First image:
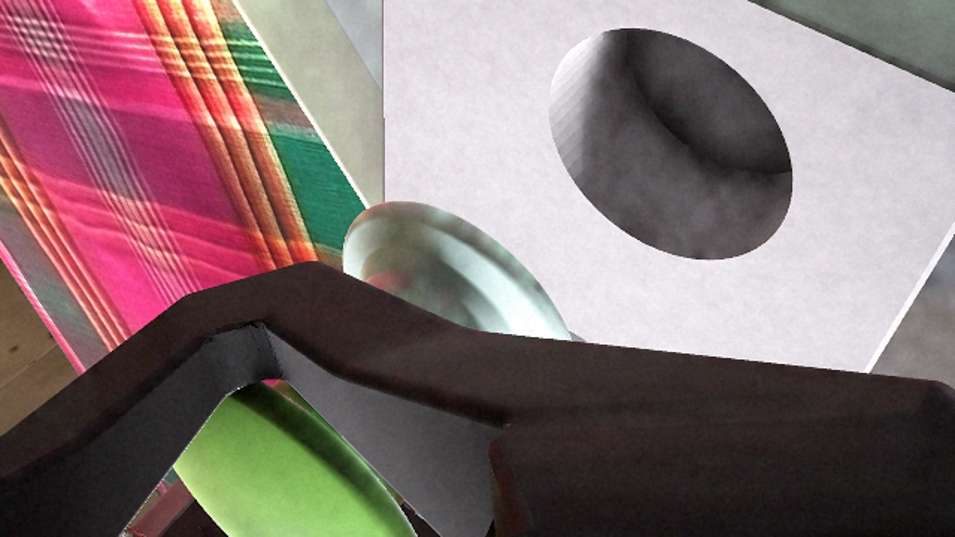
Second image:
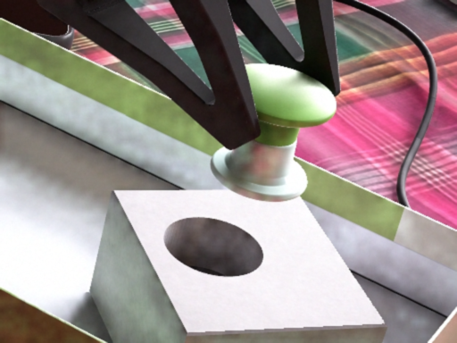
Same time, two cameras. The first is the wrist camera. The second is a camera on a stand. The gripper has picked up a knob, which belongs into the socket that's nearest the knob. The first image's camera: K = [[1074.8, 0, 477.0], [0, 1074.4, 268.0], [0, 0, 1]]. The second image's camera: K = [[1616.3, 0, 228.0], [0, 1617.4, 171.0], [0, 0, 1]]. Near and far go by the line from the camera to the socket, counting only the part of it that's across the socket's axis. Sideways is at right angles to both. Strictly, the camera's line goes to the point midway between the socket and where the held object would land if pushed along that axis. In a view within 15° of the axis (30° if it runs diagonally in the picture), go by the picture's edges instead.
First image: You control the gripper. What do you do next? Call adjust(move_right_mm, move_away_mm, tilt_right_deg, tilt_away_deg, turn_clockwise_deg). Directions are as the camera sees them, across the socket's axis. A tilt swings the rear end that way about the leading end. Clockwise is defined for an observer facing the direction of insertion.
adjust(4.7, -7.2, 0, 0, 0)
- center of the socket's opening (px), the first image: (663, 151)
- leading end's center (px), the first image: (461, 311)
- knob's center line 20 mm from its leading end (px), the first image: (345, 435)
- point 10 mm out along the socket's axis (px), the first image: (621, 197)
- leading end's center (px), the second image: (257, 175)
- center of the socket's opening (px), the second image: (213, 246)
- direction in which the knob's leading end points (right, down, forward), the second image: [-0.21, 0.84, 0.50]
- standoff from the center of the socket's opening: 32 mm
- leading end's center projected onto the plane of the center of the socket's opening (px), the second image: (235, 258)
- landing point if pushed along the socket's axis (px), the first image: (607, 155)
